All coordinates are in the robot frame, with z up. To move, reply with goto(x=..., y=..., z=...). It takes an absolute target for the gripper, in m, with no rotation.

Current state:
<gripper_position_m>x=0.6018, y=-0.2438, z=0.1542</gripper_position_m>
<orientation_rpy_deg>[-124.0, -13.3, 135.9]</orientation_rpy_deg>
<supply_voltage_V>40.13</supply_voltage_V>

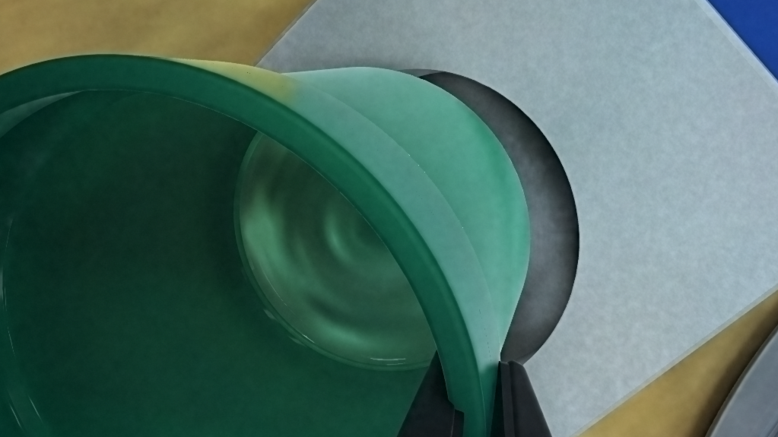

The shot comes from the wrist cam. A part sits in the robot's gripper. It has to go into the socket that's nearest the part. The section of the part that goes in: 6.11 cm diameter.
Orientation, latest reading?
[-124.0, -13.3, 135.9]
